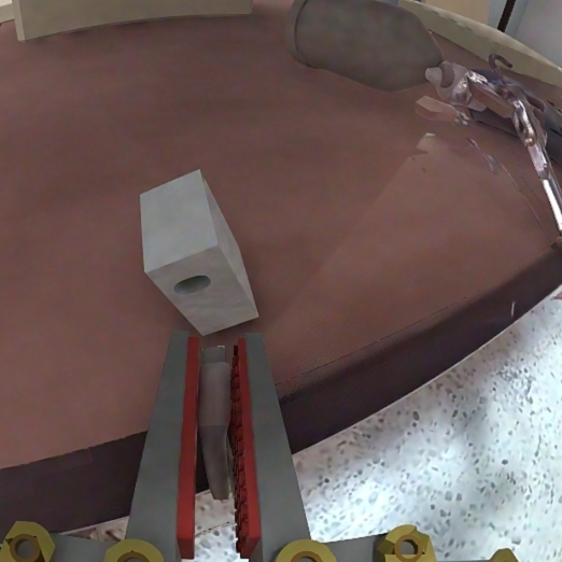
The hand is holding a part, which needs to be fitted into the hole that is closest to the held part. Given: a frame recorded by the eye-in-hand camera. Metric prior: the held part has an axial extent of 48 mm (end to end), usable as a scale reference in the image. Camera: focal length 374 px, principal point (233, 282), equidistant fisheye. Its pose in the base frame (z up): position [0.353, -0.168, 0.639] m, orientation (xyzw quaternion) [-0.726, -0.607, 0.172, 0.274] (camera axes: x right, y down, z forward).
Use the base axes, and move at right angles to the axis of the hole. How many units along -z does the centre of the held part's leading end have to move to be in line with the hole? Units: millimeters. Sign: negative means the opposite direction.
-3.4

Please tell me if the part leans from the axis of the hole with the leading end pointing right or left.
right

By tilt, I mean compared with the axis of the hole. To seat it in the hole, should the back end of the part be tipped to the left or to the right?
right

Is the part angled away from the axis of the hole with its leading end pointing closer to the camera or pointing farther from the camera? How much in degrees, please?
farther, 1°

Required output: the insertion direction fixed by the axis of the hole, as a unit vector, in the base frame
[-1.00, 0.00, 0.00]

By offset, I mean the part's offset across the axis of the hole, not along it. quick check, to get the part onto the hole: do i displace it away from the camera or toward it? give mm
toward the camera, 3.8 mm

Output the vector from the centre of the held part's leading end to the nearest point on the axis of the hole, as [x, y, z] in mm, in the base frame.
[0.0, -4.0, 3.4]

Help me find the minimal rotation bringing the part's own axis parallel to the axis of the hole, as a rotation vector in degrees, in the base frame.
[0, 0, 10]

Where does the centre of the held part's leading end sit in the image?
(215, 347)

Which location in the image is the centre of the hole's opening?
(192, 285)

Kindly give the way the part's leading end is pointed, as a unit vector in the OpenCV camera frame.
[-0.03, -0.80, 0.60]

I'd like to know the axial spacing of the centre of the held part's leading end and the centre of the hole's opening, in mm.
23.2 mm

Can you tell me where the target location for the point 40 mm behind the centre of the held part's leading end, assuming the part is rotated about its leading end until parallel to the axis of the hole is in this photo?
(241, 469)

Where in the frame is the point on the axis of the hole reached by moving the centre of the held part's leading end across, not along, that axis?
(202, 344)

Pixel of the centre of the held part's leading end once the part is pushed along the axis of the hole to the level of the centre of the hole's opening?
(203, 289)
